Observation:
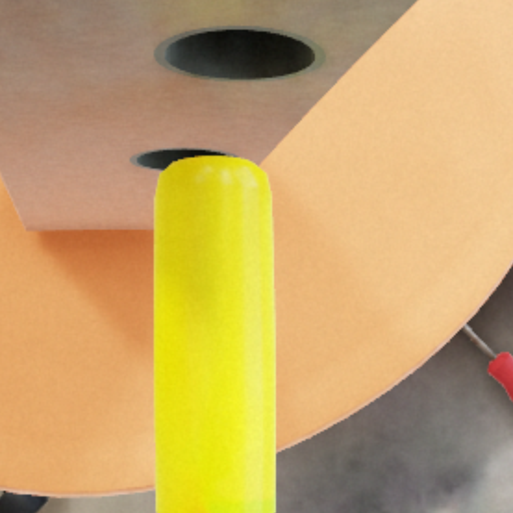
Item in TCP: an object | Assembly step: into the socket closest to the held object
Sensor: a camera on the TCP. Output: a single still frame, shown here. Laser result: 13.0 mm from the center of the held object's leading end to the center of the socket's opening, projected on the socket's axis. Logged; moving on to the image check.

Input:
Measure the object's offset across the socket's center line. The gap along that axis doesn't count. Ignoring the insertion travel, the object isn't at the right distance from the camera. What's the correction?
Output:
Bring it closer to the camera.

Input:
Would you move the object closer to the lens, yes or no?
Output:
Yes
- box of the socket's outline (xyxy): [163, 29, 314, 79]

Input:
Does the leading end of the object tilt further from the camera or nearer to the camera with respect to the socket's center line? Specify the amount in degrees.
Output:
nearer, 1°
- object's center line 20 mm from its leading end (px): [214, 303]
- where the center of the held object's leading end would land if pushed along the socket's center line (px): [213, 73]
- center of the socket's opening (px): [239, 56]
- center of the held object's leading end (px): [212, 160]

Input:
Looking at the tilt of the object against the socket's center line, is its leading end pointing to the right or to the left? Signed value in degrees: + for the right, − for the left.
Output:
-1
